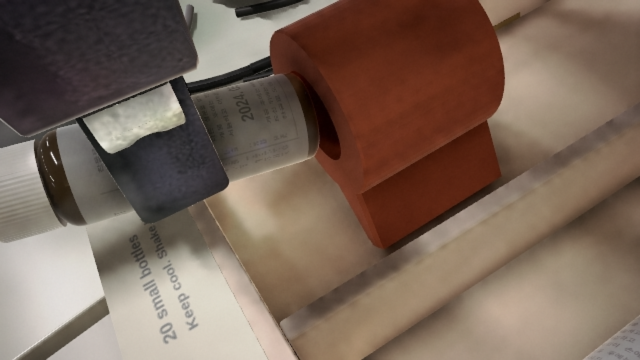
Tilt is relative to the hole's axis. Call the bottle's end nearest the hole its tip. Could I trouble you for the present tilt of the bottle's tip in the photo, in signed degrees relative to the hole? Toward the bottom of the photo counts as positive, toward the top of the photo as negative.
+12°
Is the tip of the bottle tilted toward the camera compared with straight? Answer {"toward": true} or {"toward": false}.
{"toward": false}
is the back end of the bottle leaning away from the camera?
no
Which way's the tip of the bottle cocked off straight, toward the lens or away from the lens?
Away
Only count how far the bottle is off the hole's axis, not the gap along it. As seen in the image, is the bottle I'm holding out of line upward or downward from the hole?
upward
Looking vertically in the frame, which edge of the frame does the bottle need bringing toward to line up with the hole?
The bottom edge
